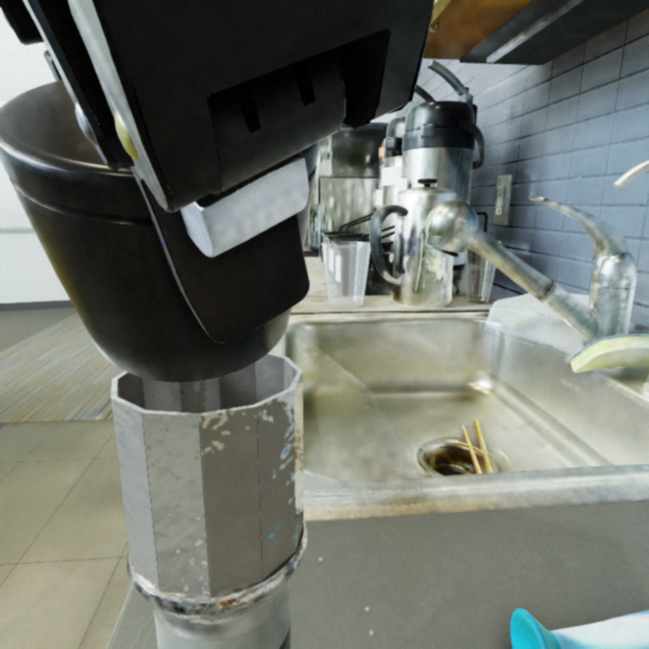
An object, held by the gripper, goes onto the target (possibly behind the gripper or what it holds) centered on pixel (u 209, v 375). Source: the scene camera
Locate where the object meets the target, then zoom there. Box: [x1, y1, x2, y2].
[20, 130, 360, 470]
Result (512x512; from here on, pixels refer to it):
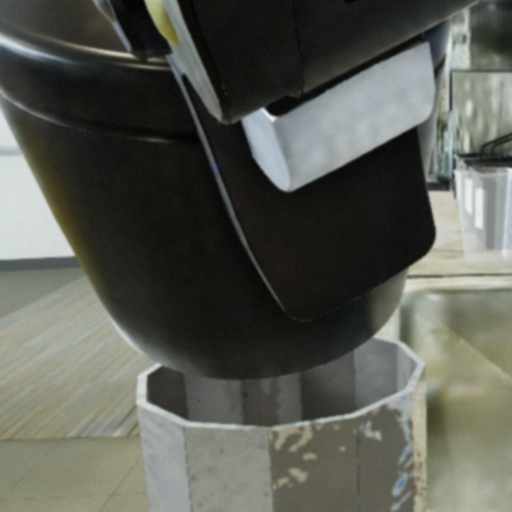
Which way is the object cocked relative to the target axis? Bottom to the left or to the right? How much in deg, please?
2.3° right
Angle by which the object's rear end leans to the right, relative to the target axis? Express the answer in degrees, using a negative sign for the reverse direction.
-2.3
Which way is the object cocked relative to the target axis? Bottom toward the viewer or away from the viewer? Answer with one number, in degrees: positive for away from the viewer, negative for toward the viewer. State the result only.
28.2
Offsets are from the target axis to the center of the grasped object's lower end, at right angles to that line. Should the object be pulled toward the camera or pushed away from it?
pulled
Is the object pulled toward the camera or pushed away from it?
pushed
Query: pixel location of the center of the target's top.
[284, 369]
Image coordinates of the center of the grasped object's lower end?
[263, 275]
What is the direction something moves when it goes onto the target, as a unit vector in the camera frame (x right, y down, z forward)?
[0.00, 0.97, 0.25]
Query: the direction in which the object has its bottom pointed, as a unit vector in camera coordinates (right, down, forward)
[-0.09, 0.74, 0.67]
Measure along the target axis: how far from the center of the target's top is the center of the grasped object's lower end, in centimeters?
1.6 cm
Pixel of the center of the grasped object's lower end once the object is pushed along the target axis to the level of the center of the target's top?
[269, 362]
